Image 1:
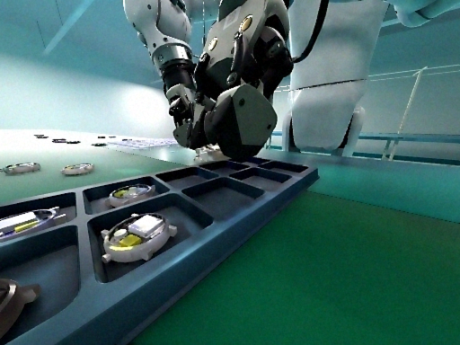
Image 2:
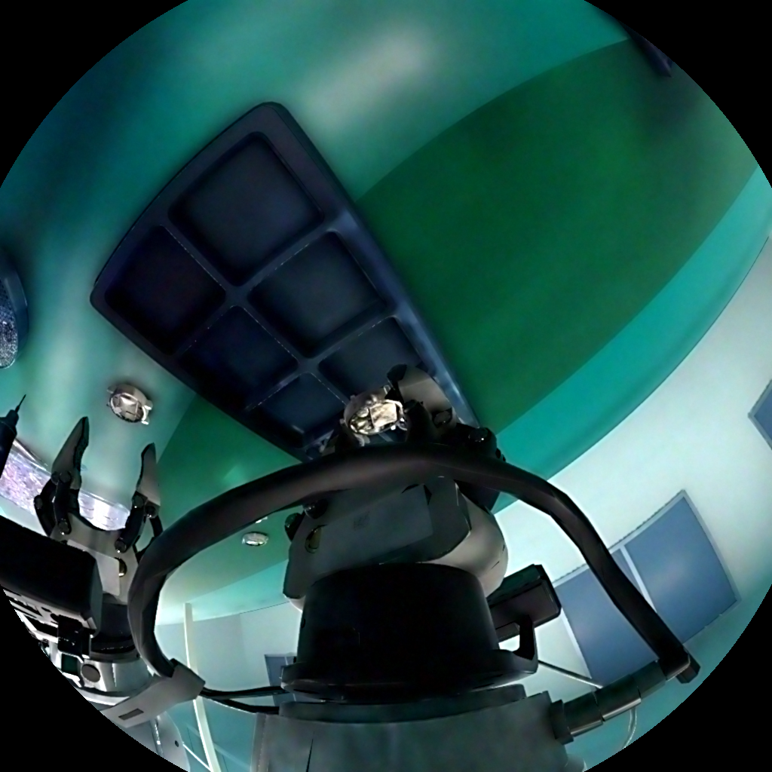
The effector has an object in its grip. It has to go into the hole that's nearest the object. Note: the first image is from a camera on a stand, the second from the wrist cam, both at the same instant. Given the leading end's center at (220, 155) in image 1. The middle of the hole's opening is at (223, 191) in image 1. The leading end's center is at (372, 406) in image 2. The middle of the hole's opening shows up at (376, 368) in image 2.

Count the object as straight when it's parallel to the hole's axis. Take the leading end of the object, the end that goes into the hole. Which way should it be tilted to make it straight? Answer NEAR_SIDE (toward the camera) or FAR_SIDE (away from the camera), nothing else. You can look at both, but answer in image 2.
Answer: FAR_SIDE
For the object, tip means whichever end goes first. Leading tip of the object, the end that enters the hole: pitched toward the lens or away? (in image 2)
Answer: Toward the lens
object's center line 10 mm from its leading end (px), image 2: (376, 419)
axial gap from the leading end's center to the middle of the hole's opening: 33.8 mm
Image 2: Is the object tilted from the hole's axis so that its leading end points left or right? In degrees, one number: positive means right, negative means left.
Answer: -2
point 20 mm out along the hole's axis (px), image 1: (223, 171)
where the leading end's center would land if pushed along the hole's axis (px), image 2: (361, 372)
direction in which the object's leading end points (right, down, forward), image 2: [-0.31, -0.74, 0.60]
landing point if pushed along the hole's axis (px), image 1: (220, 187)
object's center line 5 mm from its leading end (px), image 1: (219, 150)
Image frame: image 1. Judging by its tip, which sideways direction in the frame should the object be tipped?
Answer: Left
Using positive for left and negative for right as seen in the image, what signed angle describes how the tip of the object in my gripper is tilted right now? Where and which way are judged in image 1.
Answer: -7°
